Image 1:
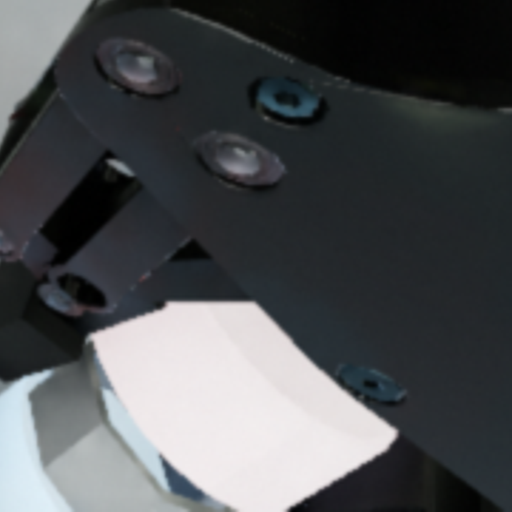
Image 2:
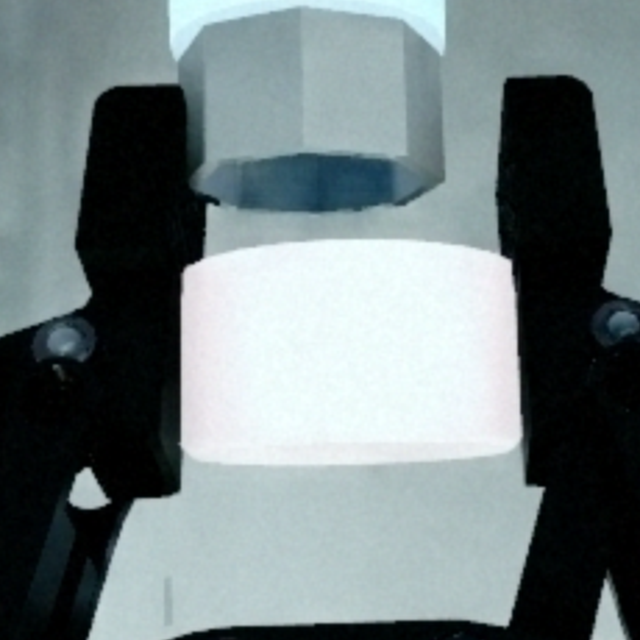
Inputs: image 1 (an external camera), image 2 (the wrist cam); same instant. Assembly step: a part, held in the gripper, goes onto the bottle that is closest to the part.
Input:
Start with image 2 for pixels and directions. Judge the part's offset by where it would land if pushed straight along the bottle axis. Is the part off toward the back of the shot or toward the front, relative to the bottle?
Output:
Toward the front
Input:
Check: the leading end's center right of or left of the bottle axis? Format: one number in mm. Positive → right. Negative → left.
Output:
3.2
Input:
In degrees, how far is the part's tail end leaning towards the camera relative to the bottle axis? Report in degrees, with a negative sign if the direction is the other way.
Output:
0
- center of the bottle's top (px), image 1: [165, 412]
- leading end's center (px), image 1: [190, 371]
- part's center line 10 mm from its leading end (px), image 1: [245, 330]
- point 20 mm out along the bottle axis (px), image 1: [273, 331]
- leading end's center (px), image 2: [349, 276]
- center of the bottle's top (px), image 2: [312, 185]
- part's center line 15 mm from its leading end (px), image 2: [352, 443]
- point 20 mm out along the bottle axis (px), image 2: [317, 400]
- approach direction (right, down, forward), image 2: [-0.03, -0.98, 0.21]
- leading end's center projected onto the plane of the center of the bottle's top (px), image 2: [346, 178]
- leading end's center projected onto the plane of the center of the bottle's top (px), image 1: [143, 407]
